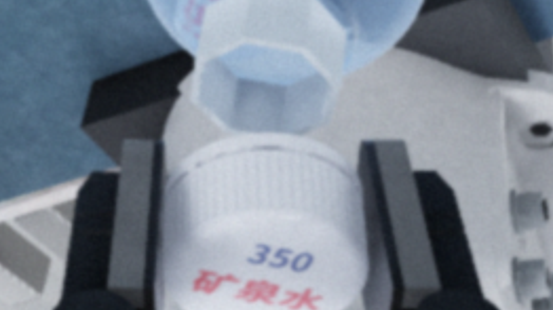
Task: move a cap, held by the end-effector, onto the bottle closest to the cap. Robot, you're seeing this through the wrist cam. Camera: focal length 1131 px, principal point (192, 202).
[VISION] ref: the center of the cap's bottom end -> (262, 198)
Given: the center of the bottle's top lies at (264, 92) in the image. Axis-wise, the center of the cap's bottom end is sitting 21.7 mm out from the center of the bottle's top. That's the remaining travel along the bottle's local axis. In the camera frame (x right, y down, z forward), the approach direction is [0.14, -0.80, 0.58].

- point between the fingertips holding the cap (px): (262, 205)
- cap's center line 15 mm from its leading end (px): (265, 271)
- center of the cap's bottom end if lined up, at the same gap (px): (250, 189)
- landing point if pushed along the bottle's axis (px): (275, 101)
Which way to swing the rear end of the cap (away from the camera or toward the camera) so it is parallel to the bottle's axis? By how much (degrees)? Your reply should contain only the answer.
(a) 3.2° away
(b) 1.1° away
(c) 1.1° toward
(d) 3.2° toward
a
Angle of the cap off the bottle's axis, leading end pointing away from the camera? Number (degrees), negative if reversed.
3.2
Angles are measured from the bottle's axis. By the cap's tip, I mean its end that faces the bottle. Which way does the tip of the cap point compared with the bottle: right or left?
Left
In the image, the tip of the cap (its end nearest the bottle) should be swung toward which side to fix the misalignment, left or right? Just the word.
right
